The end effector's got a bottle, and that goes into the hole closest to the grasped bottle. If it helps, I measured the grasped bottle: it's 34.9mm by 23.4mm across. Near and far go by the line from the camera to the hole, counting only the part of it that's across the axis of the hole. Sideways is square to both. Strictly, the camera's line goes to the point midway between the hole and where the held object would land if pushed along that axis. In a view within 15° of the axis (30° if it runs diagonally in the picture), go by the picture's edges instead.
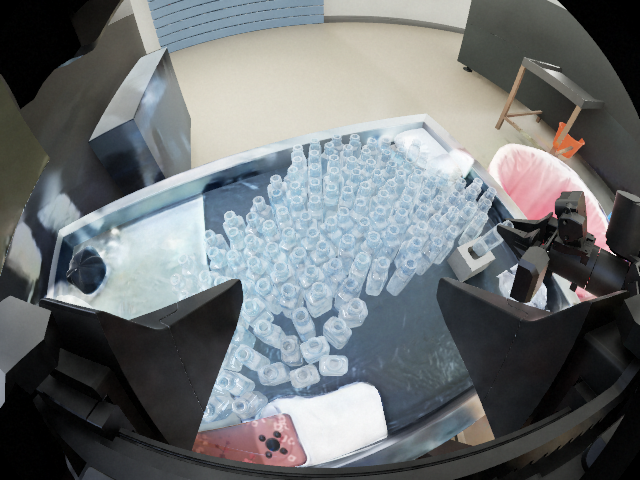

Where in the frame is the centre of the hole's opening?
(477, 251)
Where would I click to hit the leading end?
(480, 247)
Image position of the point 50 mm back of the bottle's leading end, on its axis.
(497, 234)
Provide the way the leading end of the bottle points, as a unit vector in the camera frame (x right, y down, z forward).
[-0.07, 0.41, 0.91]
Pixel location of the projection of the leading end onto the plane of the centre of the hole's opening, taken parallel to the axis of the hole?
(478, 249)
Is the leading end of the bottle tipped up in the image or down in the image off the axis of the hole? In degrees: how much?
up, 9.4°
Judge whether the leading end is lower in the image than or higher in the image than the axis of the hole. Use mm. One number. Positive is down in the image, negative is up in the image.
-1
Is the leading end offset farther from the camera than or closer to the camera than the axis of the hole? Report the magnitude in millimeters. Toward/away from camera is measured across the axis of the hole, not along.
Unclear from this view: somewhere between 1 mm farther and 11 mm farther. I'd look again from closer, or from another side.
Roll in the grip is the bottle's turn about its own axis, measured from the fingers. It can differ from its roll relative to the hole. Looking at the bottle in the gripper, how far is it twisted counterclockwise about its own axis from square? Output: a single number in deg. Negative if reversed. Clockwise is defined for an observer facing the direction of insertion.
3.9
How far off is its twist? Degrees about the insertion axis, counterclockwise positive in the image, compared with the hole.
+14.6
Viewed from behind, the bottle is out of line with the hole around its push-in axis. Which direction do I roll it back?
Clockwise
